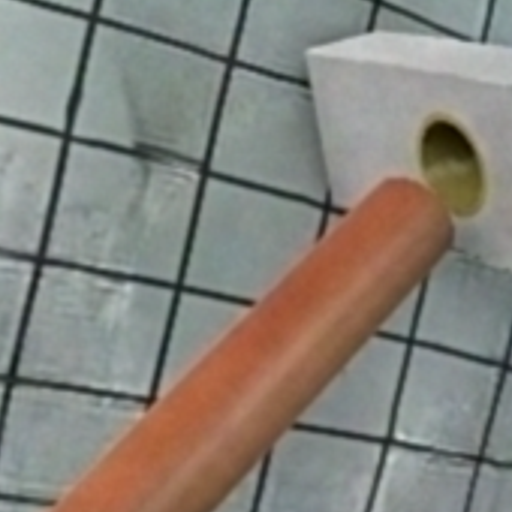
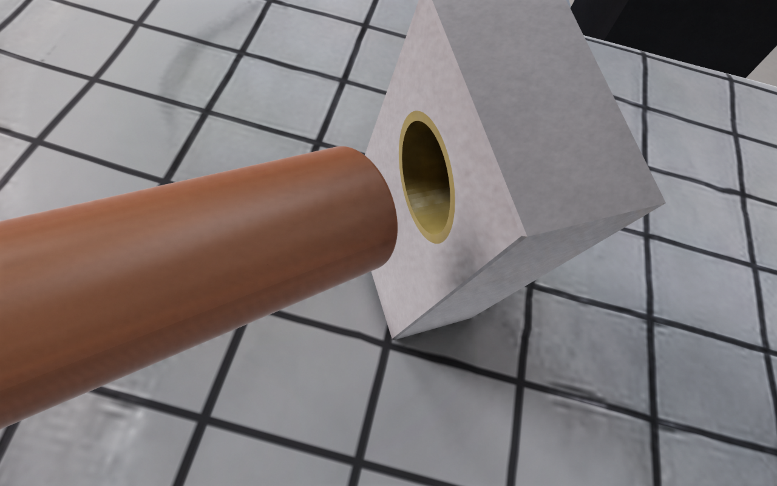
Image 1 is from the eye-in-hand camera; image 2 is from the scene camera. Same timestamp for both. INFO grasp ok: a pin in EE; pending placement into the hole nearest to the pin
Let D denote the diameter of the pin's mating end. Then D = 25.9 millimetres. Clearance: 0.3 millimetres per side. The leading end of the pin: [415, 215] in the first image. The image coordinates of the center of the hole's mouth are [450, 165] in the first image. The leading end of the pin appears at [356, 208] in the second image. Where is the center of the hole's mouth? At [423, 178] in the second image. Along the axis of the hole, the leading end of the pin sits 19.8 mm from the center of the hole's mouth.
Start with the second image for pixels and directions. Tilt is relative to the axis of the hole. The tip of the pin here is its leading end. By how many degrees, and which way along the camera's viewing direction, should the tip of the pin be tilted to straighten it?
21° toward the camera
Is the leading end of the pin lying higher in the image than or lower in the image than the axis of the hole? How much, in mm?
Lower, 3.5 mm
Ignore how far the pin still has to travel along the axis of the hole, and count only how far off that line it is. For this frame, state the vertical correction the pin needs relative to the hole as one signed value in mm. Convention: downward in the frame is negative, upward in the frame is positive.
+3.5 mm
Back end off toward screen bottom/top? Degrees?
Toward screen bottom, 5°
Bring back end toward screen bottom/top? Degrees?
Toward screen top, 5°
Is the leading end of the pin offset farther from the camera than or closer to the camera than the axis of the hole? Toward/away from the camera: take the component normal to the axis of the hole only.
Closer
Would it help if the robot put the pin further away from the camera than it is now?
Yes
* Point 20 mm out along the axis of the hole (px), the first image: [393, 185]
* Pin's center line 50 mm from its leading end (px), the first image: [305, 329]
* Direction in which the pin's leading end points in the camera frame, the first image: [0.62, -0.68, 0.39]
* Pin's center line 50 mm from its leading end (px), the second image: [92, 294]
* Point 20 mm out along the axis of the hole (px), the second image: [341, 194]
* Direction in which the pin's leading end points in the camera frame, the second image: [0.73, -0.29, 0.61]
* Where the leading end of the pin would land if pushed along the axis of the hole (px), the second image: [444, 190]
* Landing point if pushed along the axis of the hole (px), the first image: [471, 194]
